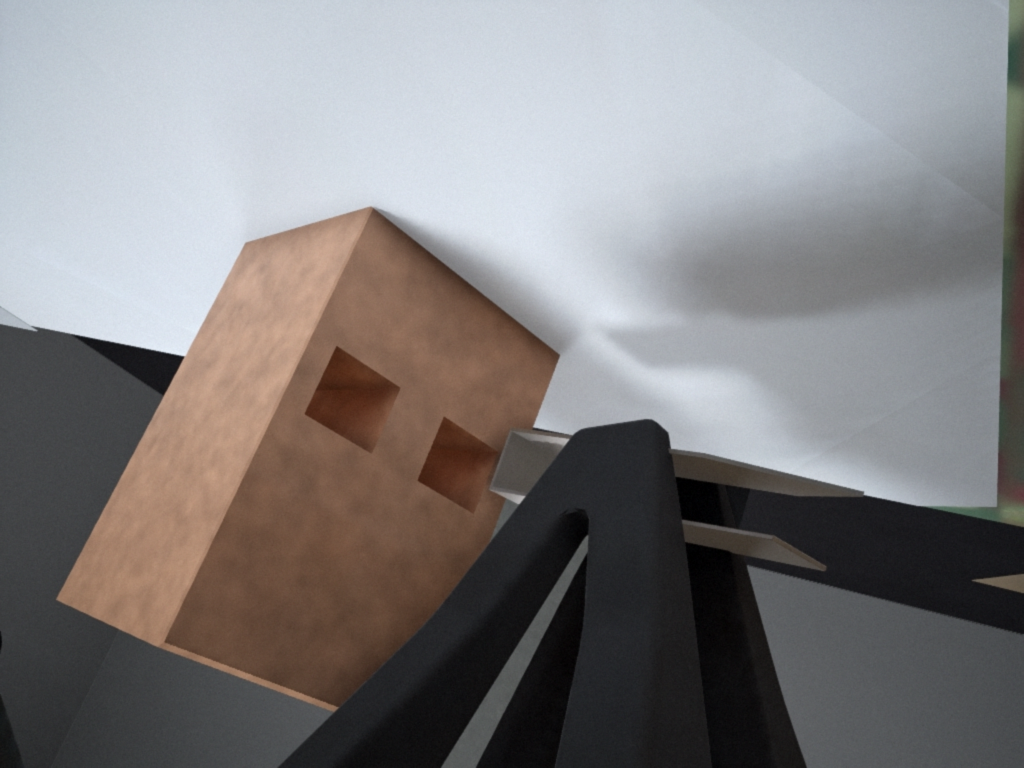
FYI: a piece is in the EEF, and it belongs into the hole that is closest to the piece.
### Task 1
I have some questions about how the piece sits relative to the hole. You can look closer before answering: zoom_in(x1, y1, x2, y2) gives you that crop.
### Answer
zoom_in(300, 240, 790, 730)
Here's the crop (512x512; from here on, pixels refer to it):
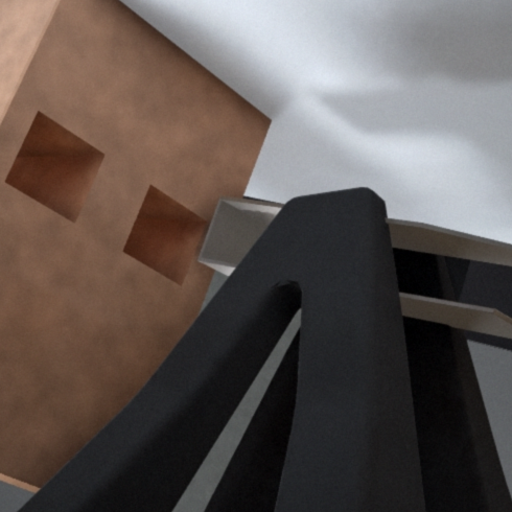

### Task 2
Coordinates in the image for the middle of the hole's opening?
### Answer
(166, 235)

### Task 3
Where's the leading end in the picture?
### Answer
(236, 242)

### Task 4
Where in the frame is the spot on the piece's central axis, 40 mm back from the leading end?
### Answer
(449, 278)

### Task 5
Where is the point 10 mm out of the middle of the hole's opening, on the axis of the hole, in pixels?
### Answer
(208, 238)

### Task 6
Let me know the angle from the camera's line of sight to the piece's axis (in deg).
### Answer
41 degrees

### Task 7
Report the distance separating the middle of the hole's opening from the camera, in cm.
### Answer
15.7 cm

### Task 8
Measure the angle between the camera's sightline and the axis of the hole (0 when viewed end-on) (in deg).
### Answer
39 degrees

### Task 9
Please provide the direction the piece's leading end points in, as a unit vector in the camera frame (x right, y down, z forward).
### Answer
[-0.63, -0.04, 0.77]

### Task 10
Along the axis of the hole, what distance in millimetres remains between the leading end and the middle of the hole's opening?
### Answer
10 mm

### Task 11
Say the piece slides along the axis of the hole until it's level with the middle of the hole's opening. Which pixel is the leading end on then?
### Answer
(191, 239)

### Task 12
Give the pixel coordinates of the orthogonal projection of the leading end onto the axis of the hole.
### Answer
(210, 238)

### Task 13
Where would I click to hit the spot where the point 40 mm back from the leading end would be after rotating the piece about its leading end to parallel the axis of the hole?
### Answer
(458, 257)

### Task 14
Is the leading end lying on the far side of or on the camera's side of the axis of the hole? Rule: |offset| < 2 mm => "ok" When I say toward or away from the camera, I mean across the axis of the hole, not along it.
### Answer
Far side

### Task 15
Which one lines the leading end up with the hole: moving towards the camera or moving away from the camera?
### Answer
Towards

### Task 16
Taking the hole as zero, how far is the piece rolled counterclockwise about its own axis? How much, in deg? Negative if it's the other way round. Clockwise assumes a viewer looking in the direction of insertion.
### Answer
5

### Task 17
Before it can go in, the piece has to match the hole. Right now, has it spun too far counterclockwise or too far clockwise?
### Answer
counterclockwise

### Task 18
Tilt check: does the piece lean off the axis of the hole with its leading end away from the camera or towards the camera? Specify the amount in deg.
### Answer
Away, 2 degrees

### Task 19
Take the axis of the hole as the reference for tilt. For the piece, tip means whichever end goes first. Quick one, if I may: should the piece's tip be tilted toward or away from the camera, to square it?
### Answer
Toward

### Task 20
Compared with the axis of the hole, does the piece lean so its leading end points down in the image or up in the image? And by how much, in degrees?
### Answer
Up, 4 degrees

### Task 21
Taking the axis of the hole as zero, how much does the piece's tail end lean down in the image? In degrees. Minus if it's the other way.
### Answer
4

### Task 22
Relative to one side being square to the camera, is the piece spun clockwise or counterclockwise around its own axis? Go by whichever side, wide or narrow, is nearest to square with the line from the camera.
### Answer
Clockwise

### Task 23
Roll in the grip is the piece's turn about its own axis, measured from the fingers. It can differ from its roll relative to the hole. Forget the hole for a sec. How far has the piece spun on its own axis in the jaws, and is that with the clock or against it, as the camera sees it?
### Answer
7 degrees against the clock

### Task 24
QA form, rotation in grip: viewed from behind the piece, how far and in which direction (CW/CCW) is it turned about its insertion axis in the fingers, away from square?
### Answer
7° CCW
